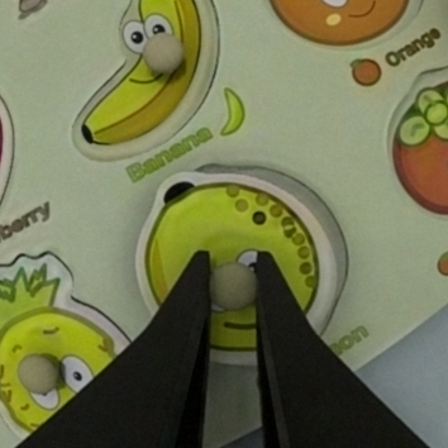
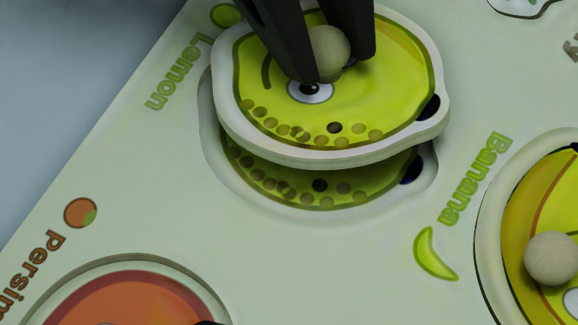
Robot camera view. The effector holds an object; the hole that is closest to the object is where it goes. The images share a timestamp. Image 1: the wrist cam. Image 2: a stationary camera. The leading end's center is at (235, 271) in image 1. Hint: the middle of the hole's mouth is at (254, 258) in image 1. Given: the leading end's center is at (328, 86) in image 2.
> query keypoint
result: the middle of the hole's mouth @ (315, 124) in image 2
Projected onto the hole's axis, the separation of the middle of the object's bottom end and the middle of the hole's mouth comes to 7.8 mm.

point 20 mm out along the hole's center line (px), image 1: (255, 260)
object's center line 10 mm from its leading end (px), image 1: (234, 282)
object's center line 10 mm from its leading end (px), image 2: (324, 55)
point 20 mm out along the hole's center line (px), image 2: (315, 76)
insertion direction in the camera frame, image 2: [0.01, 0.51, 0.86]
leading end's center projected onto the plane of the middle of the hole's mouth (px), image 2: (328, 105)
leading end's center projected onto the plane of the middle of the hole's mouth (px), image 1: (235, 270)
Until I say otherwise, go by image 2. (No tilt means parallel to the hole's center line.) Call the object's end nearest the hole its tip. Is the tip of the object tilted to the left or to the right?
The tip is tilted to the right.
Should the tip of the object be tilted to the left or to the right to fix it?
The tip should be tilted to the left.
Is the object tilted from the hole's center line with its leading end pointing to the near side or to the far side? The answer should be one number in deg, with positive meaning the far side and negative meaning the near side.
-10.7
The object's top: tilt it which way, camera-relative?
Toward the camera.
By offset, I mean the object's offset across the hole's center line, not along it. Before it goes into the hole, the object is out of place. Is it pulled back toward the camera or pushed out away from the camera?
Pushed out
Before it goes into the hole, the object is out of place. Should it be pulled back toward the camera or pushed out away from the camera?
Pulled back
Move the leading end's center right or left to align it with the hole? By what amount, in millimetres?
3 mm left
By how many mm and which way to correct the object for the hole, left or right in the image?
3 mm left
